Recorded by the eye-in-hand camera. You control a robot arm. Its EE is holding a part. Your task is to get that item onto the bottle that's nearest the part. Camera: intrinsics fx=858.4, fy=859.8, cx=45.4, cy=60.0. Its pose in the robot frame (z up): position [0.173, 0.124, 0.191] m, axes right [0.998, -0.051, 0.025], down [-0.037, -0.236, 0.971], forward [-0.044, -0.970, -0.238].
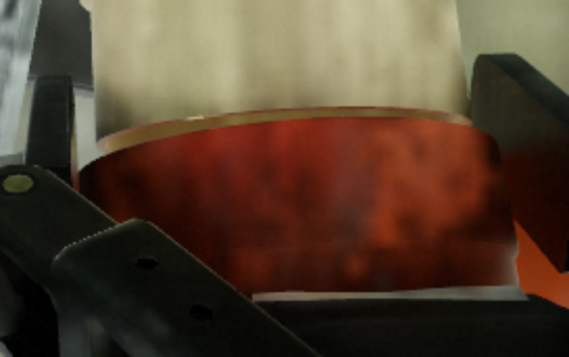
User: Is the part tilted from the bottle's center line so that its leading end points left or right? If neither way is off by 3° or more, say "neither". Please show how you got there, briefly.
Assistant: Leading end at (275, 169)
20 mm back along its center line: (288, 281)
If it were straight, that would be at (285, 281)
The difference has a component of 3.4 px right
At about 5.8 px/mm, that's 3.4 / 5.8 = 0.6 mm
Its back end leans asin(0.6 / 20) = 2° that way, so its leading end points left
Answer: neither
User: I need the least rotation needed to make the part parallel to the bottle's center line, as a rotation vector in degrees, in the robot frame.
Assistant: [5, -1, 0]
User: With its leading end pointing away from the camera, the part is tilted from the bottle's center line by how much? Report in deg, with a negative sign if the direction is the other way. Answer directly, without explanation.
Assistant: 5
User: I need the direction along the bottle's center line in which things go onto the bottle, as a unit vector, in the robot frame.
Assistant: [0.00, 0.00, -1.00]
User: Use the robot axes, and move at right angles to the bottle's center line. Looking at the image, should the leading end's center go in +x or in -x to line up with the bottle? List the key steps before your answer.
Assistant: Move right ≈ 0.0 mm, along [0.98, 0.21, 0.00]
Move away from the camera ≈ 3.8 mm, along [0.21, -0.98, 0.00]
x: 0.0 × 0.98 + 3.8 × 0.21 = 0.8 mm
Answer: +x
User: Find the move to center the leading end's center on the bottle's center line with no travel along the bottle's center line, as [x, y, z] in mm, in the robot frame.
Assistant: [0.8, -3.8, 0.0]
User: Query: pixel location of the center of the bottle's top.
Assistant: (272, 140)
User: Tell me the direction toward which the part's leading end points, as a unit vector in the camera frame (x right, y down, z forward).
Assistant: [-0.03, -0.94, 0.33]
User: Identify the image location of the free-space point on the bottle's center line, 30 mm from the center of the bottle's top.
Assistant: (286, 304)
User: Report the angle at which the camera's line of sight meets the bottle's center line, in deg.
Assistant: 82°
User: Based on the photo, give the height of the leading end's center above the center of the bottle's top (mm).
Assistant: 5.9 mm
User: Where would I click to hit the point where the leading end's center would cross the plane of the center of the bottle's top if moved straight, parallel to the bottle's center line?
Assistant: (272, 138)
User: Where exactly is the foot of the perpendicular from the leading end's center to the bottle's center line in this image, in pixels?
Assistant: (275, 171)
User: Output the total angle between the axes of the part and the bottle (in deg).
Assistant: 5°
